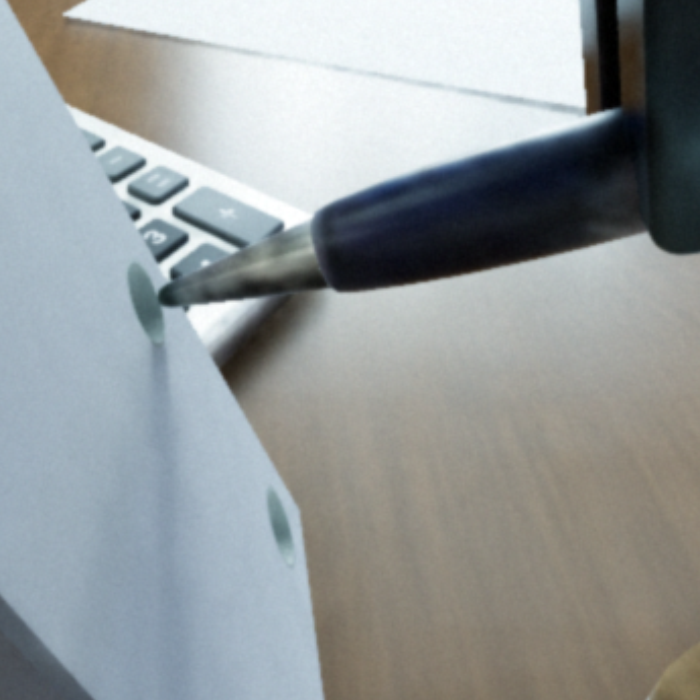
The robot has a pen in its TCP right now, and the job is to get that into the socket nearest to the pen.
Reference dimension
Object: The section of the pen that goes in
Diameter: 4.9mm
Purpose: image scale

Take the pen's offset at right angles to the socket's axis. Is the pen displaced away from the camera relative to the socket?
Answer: Yes

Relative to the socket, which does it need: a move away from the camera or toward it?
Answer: toward

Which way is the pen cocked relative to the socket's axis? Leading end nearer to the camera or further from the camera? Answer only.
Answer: Further

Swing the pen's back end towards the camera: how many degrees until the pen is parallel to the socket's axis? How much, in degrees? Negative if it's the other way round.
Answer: -8

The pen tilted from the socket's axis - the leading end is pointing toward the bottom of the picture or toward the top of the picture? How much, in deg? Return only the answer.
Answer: 5° up

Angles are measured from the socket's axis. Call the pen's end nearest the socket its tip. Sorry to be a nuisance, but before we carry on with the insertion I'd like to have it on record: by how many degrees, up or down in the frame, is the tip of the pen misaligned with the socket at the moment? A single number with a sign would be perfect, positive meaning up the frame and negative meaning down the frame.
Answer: +5°
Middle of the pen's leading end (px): [159, 298]
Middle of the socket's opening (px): [146, 301]
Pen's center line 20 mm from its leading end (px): [355, 243]
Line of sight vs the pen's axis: 65°
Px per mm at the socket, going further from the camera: 3.3

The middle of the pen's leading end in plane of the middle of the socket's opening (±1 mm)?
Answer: Yes
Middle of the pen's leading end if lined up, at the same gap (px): [150, 300]
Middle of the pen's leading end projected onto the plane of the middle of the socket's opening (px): [155, 300]
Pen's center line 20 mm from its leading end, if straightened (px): [353, 225]
